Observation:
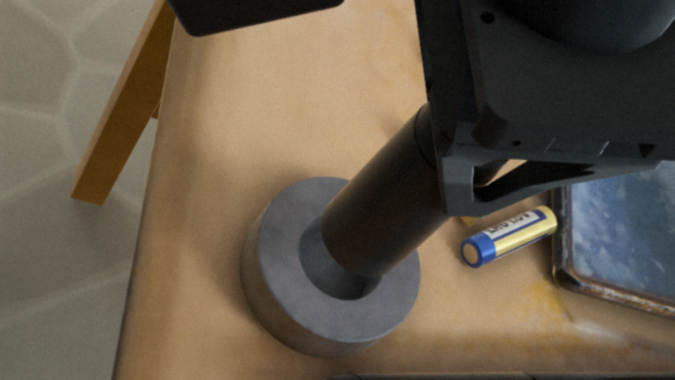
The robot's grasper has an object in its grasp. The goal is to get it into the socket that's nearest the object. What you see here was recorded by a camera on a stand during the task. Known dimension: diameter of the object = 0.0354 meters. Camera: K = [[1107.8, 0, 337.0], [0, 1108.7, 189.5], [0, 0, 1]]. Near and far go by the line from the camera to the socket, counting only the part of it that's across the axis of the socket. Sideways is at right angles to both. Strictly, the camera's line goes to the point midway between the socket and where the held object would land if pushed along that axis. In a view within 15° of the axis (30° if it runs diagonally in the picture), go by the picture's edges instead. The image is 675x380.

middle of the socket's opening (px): [341, 256]
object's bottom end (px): [362, 234]
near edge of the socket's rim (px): [312, 283]
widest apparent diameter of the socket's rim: 93 px
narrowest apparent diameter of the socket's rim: 78 px
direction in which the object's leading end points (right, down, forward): [-0.40, 0.44, 0.80]
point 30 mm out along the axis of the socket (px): [372, 227]
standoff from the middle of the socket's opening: 30.7 mm
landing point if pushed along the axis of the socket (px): [331, 264]
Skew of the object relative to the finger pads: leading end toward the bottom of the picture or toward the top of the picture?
up
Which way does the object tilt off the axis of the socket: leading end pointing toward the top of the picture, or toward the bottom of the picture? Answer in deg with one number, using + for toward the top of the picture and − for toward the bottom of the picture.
-1
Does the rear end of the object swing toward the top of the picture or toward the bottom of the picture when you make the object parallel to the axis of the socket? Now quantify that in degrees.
down, 1°
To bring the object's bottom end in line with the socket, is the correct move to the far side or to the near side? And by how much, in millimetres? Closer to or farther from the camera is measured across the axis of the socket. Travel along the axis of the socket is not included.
far side, 6.3 mm
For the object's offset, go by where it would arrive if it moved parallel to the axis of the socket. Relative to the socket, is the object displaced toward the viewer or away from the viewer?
Toward the viewer
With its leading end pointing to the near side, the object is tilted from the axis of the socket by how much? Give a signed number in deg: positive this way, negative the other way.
1
